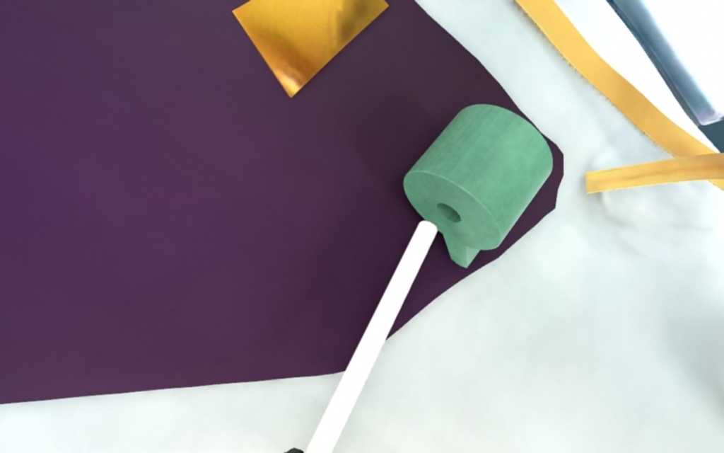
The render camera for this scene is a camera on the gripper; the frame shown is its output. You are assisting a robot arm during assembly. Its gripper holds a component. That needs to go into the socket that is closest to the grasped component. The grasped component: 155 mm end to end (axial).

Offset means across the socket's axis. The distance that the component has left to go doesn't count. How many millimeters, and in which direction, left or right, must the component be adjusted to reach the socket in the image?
3.3 mm, right

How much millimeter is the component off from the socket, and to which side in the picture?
3.3 mm to the left

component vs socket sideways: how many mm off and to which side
3.3 mm, left

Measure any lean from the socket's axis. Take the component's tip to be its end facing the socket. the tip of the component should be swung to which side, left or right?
right

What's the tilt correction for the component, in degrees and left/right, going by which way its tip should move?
11° right

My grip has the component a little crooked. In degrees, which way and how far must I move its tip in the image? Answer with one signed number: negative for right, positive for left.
-11°
